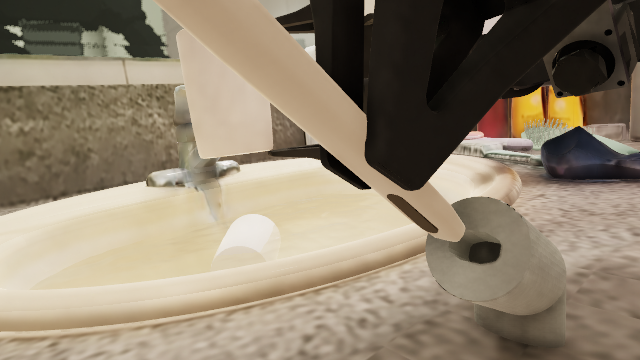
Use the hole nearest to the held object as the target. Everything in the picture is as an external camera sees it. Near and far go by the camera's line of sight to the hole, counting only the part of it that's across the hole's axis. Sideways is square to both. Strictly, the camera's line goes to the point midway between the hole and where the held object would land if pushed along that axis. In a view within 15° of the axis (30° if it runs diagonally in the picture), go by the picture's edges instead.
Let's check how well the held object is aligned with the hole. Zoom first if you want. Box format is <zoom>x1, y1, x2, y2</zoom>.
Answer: <zoom>410, 180, 530, 300</zoom>
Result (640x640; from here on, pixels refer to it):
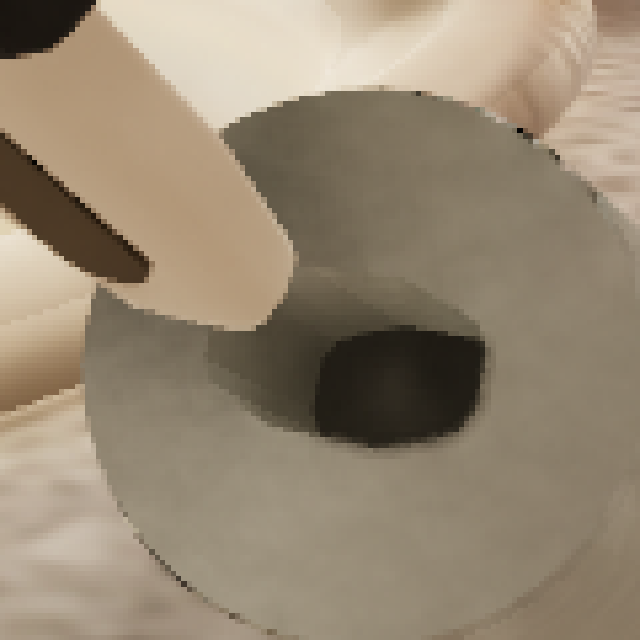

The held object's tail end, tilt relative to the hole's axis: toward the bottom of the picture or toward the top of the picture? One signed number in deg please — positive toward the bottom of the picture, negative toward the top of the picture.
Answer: -10

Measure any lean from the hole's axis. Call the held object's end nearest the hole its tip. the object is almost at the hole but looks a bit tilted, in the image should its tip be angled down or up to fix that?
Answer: its tip should be angled up.

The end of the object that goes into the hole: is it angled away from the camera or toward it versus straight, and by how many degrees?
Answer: Toward the camera, 12°

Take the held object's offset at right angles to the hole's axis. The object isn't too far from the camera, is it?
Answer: Yes, it is.

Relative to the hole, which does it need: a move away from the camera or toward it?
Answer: toward
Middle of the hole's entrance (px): [339, 354]
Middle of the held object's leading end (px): [235, 300]
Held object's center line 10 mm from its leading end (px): [126, 197]
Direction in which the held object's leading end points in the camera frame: [0.68, 0.54, 0.50]
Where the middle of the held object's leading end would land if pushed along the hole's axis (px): [294, 332]
